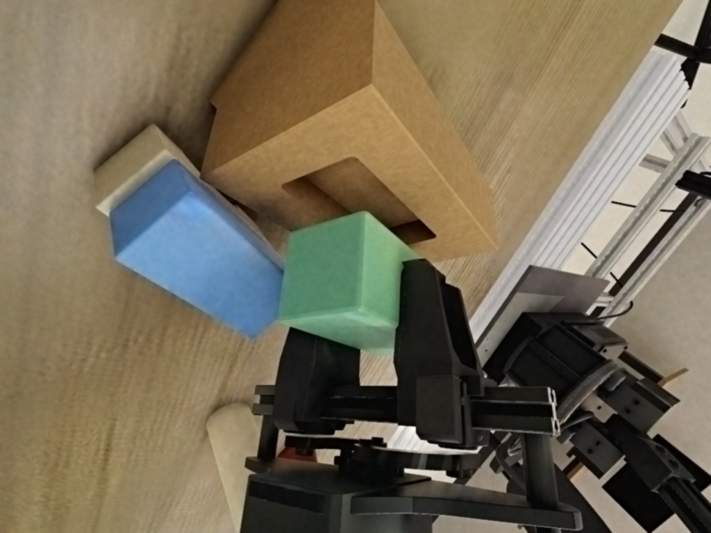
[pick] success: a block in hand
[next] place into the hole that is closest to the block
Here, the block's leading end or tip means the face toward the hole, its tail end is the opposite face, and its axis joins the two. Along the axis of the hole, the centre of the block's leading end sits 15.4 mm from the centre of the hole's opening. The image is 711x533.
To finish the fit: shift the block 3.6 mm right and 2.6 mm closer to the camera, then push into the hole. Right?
Not yet. That move goes the wrong way. Shift the block 3.6 mm left and 2.6 mm closer to the camera. Then push it straight in.
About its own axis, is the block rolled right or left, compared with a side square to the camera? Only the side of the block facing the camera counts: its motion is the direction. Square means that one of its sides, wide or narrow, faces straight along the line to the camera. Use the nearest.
left
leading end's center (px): (375, 255)
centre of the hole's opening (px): (366, 214)
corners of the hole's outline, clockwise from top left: (278, 186), (353, 153), (438, 237), (375, 252)
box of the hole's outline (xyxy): [278, 153, 438, 252]
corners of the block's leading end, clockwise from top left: (287, 230), (365, 205), (445, 276), (381, 287)
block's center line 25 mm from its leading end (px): (372, 324)
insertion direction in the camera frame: [0.05, -0.92, 0.39]
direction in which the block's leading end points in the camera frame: [0.05, -0.92, 0.39]
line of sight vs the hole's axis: 59°
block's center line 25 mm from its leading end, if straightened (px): (372, 324)
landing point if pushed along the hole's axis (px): (376, 218)
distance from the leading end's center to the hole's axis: 4.4 mm
